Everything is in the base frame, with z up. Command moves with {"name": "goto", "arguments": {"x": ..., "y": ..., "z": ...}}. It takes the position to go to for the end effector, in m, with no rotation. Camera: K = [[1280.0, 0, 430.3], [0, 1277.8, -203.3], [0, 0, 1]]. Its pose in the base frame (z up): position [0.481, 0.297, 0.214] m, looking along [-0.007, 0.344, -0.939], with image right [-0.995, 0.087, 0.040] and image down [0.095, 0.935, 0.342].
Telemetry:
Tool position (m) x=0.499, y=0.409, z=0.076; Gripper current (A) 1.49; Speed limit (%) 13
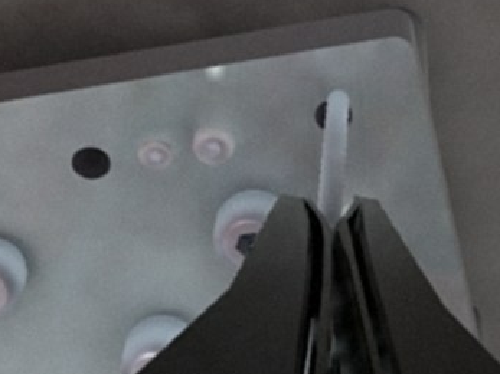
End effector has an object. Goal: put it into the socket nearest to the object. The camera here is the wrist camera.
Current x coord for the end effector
0.499 m
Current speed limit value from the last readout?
13%
